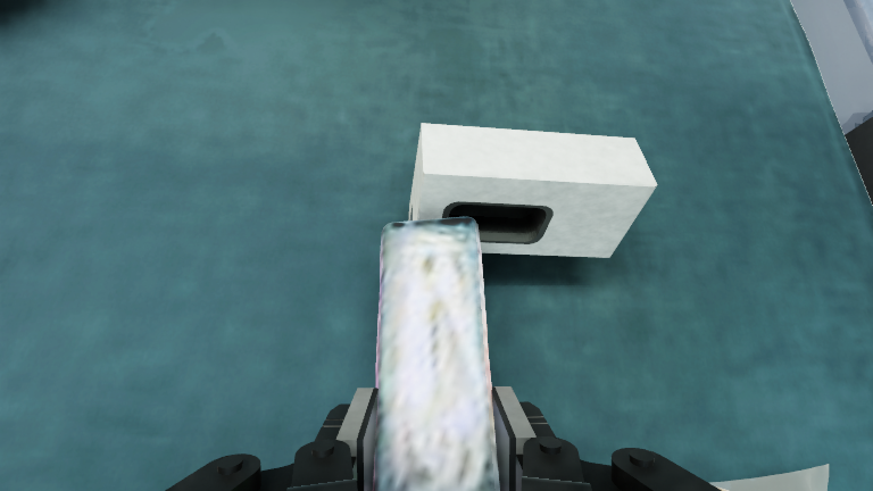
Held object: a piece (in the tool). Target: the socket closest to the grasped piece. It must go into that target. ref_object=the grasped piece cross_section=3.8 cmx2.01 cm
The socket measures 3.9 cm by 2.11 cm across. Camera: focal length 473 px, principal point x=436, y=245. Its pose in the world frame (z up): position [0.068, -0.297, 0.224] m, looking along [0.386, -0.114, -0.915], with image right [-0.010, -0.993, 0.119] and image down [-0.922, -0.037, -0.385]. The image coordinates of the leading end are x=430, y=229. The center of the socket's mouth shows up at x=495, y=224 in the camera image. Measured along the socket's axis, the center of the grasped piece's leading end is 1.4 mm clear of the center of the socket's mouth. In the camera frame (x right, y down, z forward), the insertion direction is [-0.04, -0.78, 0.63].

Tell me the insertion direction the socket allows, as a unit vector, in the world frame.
[0.96, 0.00, -0.28]

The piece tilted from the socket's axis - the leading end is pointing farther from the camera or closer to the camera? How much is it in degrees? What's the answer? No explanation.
3° closer

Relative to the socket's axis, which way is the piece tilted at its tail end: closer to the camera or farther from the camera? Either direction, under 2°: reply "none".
Farther

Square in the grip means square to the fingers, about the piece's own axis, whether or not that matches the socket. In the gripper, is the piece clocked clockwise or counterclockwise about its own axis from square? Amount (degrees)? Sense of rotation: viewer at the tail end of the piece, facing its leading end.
7° counterclockwise

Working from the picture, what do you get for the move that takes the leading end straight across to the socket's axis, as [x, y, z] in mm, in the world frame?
[1.0, -26.2, 3.3]

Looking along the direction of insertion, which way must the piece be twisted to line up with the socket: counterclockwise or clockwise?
clockwise

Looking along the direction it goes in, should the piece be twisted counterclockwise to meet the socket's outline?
No.

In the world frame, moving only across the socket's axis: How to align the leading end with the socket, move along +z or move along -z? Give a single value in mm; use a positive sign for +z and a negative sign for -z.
+3.3

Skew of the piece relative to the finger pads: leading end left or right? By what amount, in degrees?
1° left

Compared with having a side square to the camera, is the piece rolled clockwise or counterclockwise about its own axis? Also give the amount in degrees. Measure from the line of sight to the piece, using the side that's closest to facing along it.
6° counterclockwise

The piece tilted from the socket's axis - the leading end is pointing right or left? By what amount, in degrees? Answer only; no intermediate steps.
1° right

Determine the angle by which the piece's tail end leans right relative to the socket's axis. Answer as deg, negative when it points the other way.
-1

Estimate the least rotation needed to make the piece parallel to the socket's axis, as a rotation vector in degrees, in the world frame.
[0, 3, 0]
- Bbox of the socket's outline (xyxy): [444, 203, 549, 242]
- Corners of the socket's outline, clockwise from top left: x=451, y=203, x=549, y=208, x=534, y=242, x=444, y=238
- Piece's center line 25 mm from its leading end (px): x=431, y=282
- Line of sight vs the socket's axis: 49°
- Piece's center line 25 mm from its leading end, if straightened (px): x=432, y=280
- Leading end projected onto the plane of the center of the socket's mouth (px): x=430, y=227
